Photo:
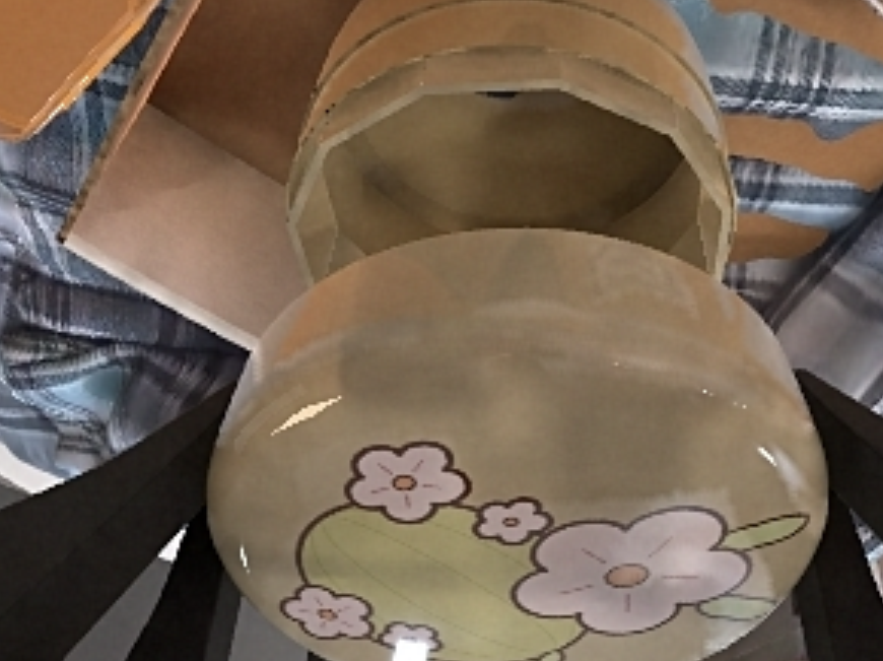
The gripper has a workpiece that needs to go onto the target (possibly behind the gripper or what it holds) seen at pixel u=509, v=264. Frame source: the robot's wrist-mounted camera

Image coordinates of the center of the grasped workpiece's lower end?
[517, 466]
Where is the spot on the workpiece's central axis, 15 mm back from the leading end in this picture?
[517, 556]
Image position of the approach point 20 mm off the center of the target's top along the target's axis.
[505, 370]
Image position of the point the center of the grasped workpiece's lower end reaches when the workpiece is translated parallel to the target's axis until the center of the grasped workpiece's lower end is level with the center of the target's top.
[521, 286]
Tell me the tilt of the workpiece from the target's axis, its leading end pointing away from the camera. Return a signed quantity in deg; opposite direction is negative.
14
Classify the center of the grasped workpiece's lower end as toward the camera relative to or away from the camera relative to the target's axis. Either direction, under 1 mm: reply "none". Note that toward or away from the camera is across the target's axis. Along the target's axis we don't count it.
away
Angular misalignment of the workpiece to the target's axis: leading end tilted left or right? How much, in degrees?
left, 1 degree
